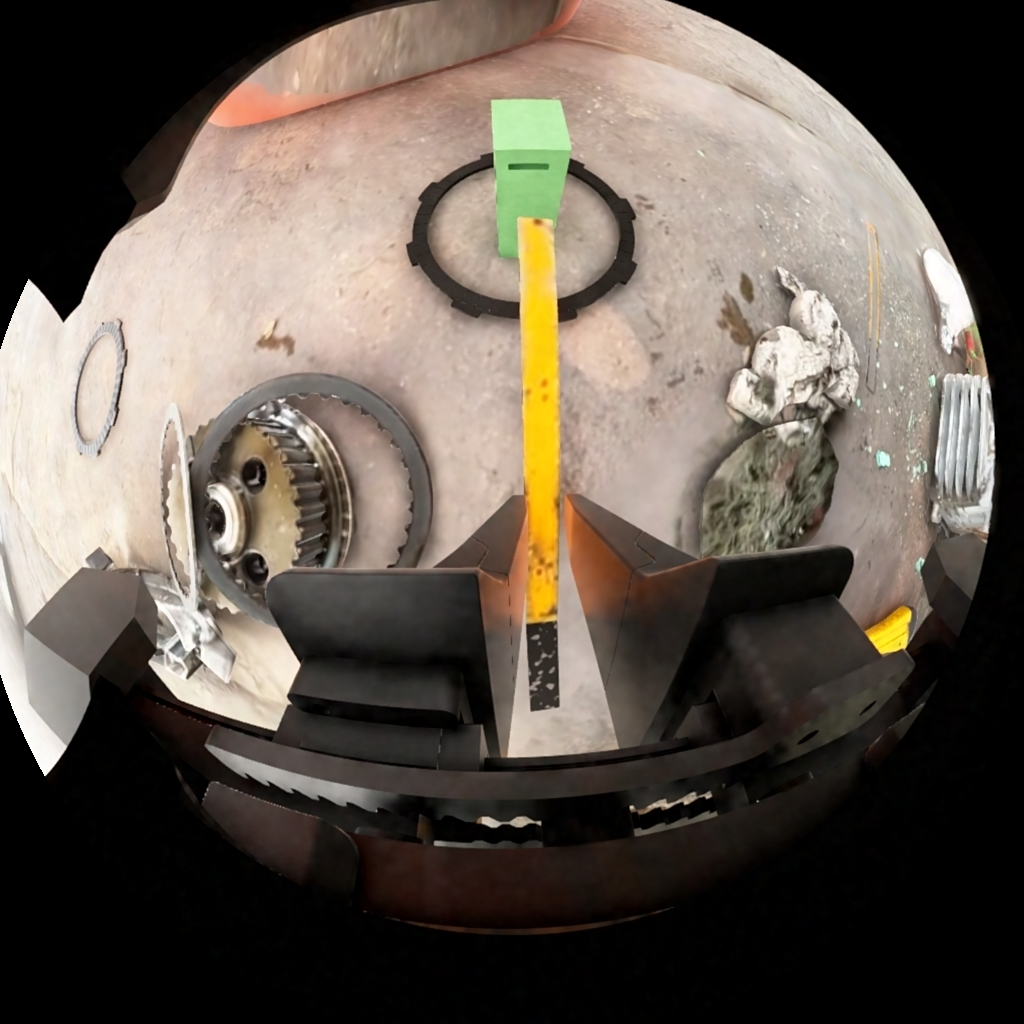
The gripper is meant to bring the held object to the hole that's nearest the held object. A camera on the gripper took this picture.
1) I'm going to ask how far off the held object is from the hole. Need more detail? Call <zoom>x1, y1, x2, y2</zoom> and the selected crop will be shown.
<zoom>420, 140, 620, 340</zoom>
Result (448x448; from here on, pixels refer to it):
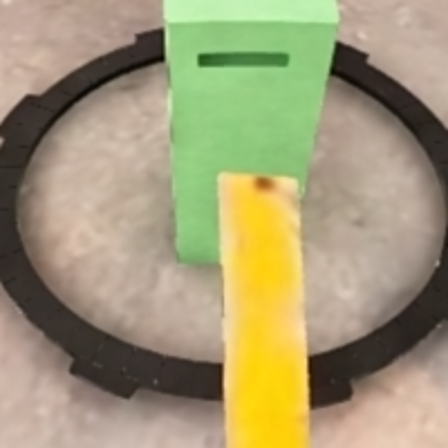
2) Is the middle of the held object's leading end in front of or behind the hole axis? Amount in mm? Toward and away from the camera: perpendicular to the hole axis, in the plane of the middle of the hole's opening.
2.4 mm behind
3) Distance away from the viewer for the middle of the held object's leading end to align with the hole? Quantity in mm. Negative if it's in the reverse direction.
-2.4
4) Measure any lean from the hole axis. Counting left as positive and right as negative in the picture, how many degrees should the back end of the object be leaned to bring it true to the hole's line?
-2°
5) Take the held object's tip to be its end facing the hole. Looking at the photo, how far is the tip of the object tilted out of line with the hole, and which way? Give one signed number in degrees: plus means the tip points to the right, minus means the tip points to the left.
2°
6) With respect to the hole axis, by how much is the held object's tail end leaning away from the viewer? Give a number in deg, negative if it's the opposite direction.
5
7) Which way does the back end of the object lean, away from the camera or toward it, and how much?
Away from the camera, 5 degrees.
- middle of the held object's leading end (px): (258, 176)
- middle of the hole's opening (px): (243, 59)
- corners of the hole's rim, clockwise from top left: (197, 53), (290, 52), (288, 67), (197, 67)
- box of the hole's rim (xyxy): [197, 52, 290, 67]
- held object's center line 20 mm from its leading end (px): (264, 290)
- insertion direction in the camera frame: [-0.06, -0.99, -0.13]
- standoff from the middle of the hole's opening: 24.2 mm
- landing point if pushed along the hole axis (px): (245, 69)
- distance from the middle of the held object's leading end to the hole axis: 2.4 mm
